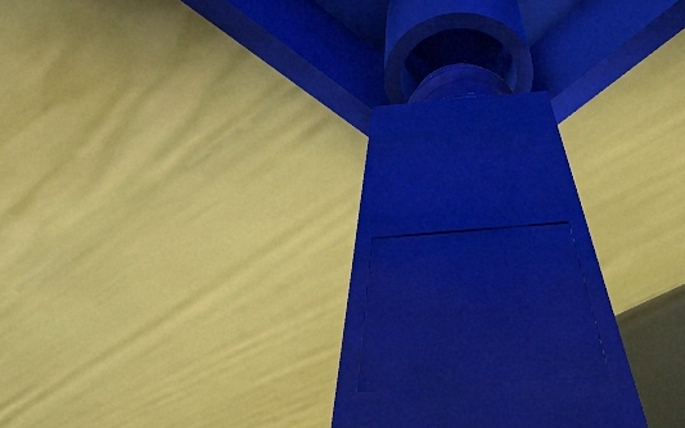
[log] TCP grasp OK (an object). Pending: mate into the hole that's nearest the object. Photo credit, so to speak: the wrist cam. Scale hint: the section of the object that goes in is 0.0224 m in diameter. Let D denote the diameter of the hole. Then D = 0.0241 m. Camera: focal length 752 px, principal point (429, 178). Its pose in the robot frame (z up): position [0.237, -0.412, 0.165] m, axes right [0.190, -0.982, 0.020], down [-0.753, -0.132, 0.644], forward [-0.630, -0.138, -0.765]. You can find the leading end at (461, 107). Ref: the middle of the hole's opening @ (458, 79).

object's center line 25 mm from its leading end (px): (466, 172)
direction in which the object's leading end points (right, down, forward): [0.00, -0.55, 0.84]
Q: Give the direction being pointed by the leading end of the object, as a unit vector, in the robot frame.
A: [-0.12, -0.04, -0.99]
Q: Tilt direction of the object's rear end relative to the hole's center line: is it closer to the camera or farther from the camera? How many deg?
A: 7° closer
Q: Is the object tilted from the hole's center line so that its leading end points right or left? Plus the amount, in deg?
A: 0°
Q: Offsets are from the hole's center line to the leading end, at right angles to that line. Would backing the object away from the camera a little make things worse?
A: Yes
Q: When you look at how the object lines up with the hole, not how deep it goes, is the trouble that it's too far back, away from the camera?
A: Yes
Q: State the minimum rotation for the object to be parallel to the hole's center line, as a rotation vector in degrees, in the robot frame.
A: [2, -7, 0]
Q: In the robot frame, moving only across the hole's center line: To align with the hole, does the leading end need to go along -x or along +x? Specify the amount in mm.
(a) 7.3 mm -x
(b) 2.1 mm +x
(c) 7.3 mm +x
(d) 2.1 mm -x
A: b
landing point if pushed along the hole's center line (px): (459, 88)
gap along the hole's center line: 7.0 mm
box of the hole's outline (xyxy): [400, 28, 516, 127]
